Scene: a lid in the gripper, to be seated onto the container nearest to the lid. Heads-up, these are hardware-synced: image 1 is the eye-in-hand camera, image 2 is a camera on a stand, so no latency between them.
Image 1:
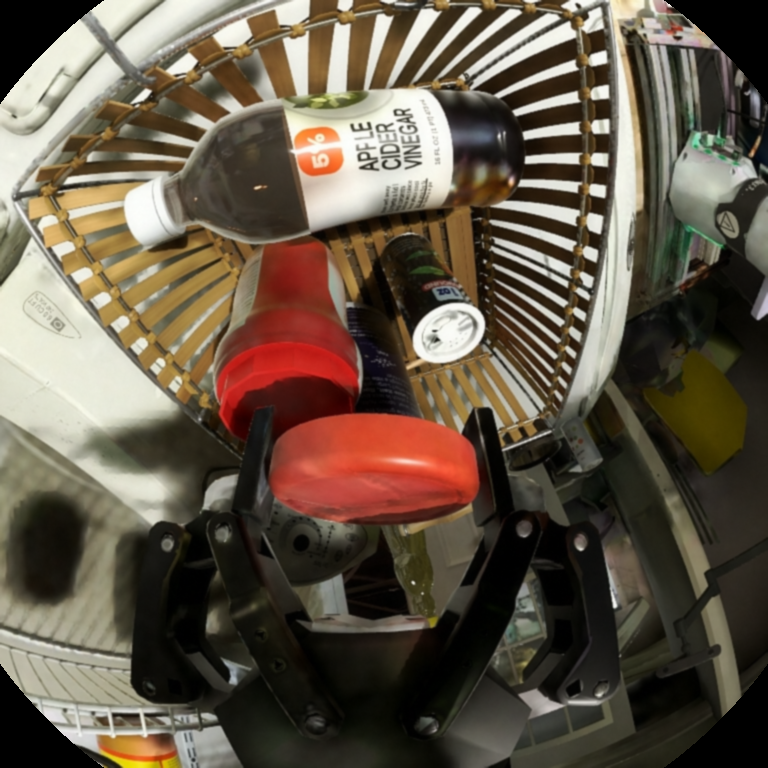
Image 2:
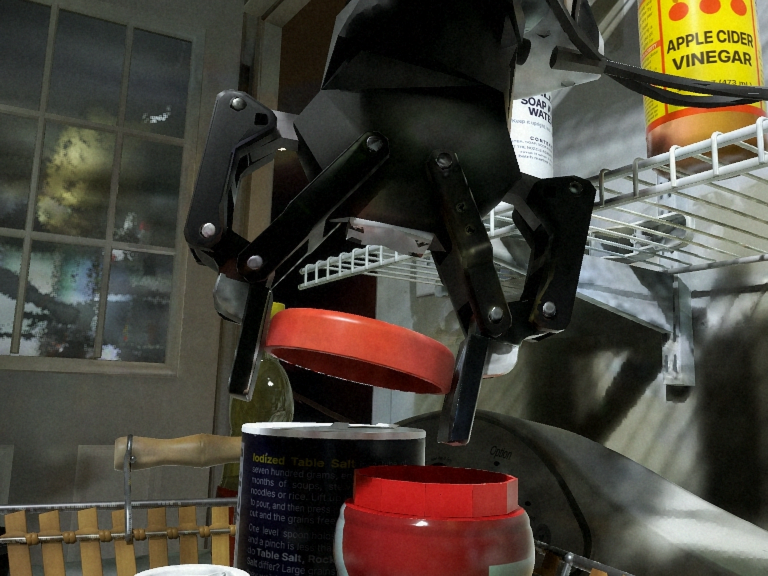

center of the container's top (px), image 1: (288, 417)
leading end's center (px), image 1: (374, 465)
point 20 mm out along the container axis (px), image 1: (289, 459)
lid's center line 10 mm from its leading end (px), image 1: (373, 494)
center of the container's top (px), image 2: (434, 473)
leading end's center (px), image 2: (355, 372)
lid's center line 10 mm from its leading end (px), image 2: (362, 344)
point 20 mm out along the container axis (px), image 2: (435, 416)
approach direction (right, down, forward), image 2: [-0.04, 0.99, -0.16]
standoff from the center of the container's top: 34.3 mm
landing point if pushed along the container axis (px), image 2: (351, 475)
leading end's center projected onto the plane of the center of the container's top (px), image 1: (358, 386)
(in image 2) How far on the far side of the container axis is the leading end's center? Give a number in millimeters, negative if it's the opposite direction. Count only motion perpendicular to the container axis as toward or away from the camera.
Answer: -17.3
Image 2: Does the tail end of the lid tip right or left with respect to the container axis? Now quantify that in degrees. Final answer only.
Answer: right, 11°
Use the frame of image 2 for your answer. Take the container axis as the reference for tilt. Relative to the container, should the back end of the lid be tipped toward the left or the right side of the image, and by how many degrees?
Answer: Toward the left side, 11 degrees
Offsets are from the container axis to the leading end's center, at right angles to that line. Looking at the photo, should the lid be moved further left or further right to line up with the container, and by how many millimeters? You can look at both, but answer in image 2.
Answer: Further right, 28.7 mm
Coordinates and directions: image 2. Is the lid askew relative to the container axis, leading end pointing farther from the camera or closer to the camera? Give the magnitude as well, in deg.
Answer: closer, 5°
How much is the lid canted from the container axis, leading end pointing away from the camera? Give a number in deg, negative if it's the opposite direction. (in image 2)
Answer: -5
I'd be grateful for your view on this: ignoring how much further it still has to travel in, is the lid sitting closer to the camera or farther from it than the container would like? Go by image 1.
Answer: closer
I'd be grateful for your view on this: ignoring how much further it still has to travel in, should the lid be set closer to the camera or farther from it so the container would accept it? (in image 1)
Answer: farther
